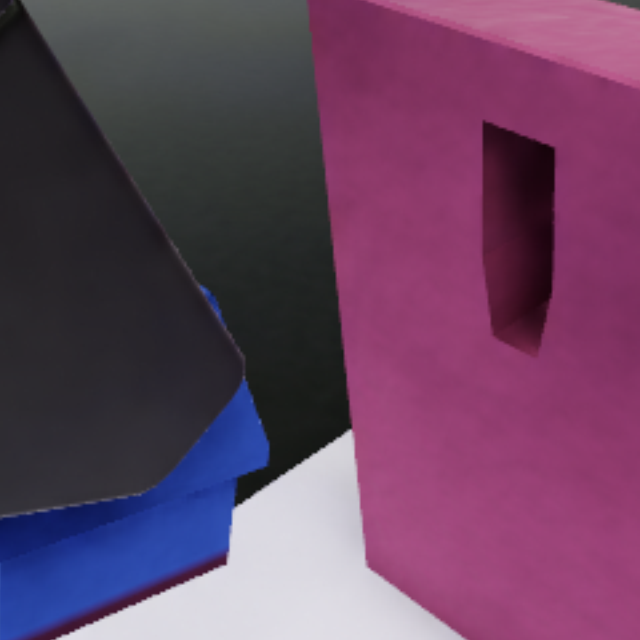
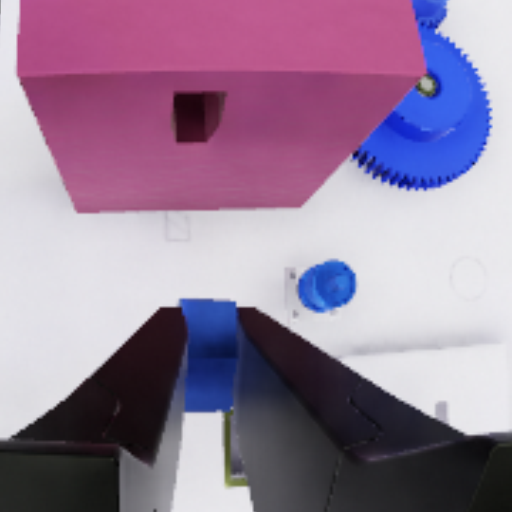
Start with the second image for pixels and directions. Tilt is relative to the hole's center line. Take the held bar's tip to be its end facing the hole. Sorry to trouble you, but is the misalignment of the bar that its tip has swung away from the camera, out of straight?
Yes
